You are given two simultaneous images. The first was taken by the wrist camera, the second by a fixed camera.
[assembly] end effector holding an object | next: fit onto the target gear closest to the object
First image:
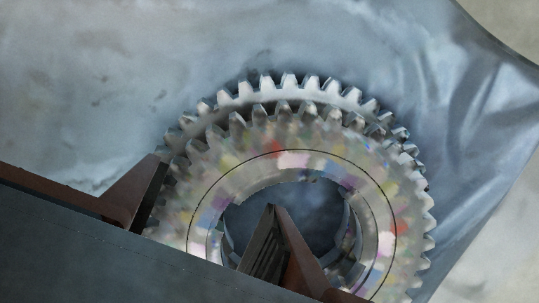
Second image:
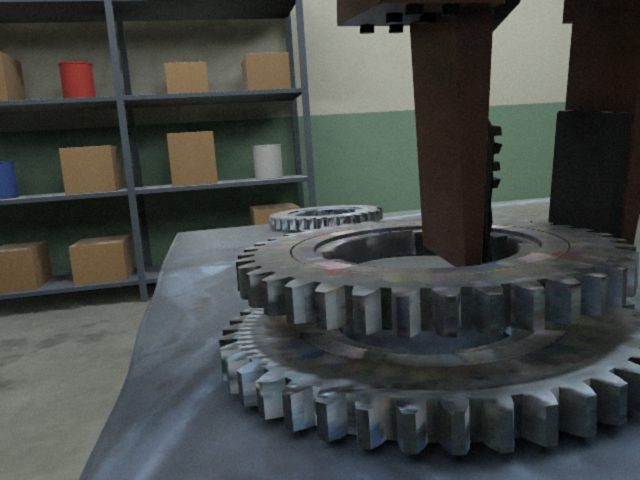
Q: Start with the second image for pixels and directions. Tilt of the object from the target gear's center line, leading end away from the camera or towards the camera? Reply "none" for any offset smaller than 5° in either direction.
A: none
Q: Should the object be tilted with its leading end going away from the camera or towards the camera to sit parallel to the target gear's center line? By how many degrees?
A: Towards, 0.8°
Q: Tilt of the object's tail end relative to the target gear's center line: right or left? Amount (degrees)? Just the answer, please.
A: Right, 0.6°
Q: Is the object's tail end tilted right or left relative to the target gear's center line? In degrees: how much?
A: Right, 0.6°
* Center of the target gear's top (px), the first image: (287, 221)
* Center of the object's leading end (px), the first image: (289, 235)
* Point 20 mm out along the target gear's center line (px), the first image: (294, 251)
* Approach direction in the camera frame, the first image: [-0.08, -0.33, 0.94]
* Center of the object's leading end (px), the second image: (424, 278)
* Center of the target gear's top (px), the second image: (425, 313)
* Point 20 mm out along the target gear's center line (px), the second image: (422, 238)
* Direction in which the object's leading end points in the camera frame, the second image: [0.06, 0.98, 0.17]
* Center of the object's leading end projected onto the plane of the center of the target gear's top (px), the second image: (425, 313)
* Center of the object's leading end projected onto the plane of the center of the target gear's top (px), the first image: (286, 222)
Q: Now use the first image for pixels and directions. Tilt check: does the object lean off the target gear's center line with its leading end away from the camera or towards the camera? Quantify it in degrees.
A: Away, 0.9°
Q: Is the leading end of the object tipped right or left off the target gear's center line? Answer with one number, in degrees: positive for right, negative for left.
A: -0.4
